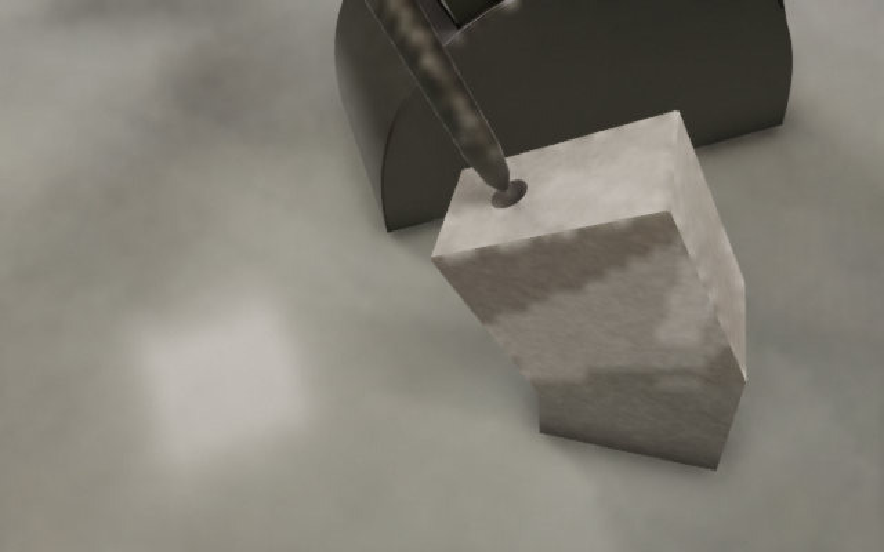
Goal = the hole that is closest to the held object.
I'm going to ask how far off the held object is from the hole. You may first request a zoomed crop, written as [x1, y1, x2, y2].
[390, 90, 570, 270]
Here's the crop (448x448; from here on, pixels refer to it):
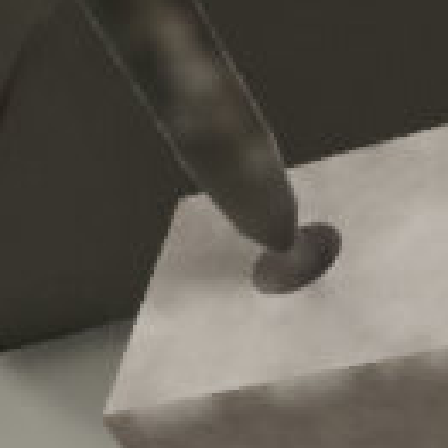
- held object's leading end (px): (287, 248)
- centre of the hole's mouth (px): (296, 258)
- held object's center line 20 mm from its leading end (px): (176, 64)
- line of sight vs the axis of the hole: 56.0°
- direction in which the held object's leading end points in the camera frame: [0.50, 0.67, 0.55]
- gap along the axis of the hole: 1.4 mm
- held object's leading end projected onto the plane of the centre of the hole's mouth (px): (294, 259)
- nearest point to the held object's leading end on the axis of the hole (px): (289, 247)
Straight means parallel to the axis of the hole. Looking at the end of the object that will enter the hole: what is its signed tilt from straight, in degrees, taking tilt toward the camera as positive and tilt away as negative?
3.3°
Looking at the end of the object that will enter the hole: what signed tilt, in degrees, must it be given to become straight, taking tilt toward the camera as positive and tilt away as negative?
-3.3°
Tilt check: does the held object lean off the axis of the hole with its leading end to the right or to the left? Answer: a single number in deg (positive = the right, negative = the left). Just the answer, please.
-1.4
